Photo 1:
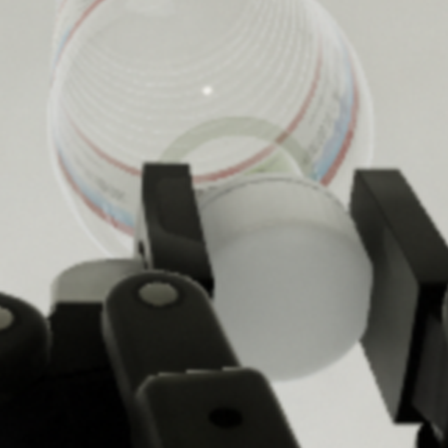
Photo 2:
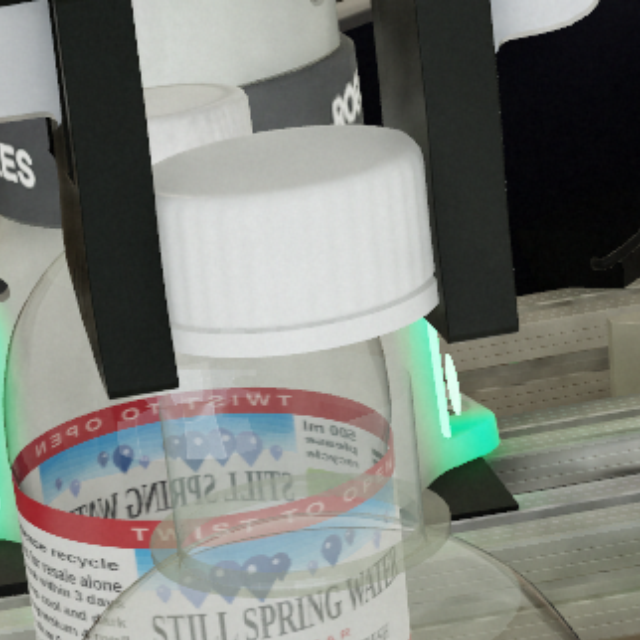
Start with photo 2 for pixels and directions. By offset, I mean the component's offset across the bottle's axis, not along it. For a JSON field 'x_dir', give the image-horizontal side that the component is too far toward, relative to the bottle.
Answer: right

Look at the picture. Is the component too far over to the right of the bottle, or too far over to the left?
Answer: right

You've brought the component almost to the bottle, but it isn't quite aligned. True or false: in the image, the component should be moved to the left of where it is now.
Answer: True

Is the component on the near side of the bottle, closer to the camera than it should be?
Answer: No
